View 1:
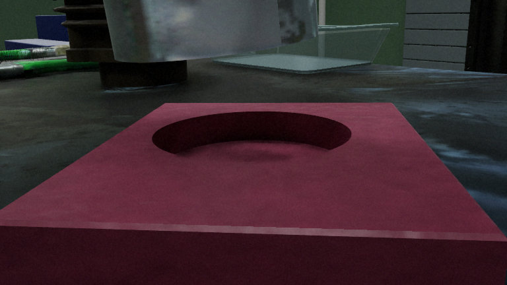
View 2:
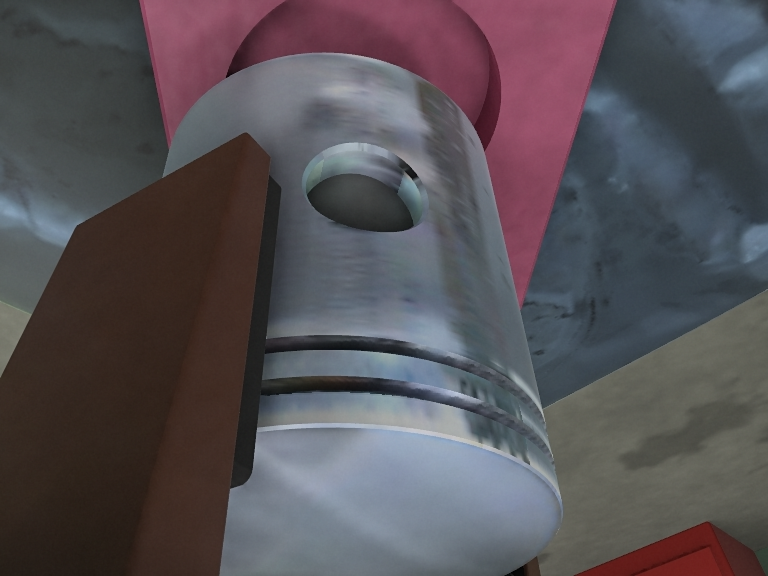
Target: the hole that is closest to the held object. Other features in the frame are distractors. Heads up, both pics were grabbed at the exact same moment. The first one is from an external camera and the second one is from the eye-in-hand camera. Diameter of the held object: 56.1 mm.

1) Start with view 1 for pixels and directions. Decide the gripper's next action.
Tilt the held object's rear end 5° to the right, pivoting on its leading end. Move the held object 8.9 mm to the right and 1.6 mm nearer to the camera. Then guide it straight in.

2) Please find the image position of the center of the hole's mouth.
(251, 131)

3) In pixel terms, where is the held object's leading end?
(217, 44)

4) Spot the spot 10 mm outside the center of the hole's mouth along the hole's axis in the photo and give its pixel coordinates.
(250, 97)

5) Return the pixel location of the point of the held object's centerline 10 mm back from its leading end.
(212, 7)

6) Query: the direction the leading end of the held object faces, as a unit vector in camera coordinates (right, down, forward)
[0.11, 0.95, 0.30]

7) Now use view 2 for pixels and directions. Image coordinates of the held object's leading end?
(330, 196)

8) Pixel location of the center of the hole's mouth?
(364, 117)

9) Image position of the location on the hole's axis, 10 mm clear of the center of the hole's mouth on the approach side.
(370, 146)

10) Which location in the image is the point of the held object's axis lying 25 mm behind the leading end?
(329, 305)

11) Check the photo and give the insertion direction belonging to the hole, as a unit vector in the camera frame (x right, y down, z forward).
[-0.13, -0.72, 0.68]

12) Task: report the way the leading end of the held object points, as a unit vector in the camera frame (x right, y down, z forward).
[-0.05, -0.76, 0.65]

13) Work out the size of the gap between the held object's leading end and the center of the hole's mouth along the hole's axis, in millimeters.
25.1 mm

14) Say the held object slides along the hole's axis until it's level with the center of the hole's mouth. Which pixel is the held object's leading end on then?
(320, 117)

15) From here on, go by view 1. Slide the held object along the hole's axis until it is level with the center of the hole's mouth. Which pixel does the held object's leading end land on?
(221, 131)

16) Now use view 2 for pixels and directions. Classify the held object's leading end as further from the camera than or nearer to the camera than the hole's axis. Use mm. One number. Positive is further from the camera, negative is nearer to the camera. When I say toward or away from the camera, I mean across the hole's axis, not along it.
-1.6

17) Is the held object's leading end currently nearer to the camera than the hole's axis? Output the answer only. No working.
yes
